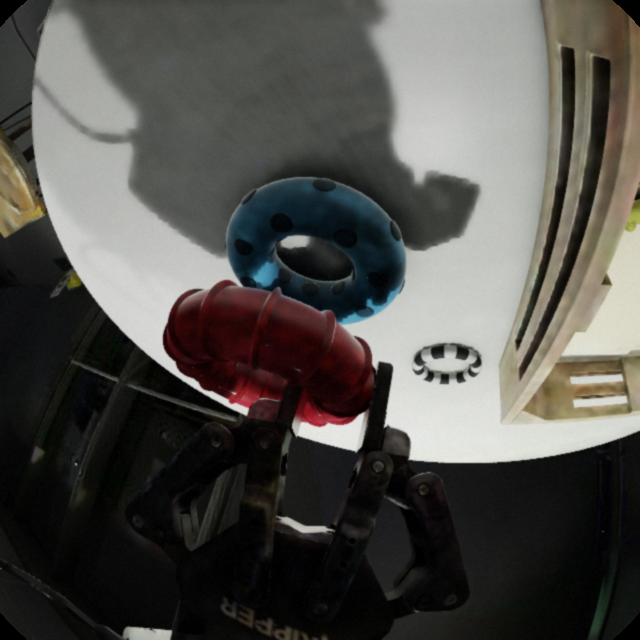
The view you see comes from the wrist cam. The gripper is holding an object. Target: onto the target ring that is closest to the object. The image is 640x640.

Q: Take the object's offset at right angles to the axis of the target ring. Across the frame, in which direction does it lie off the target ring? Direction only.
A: left
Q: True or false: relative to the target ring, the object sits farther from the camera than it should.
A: True
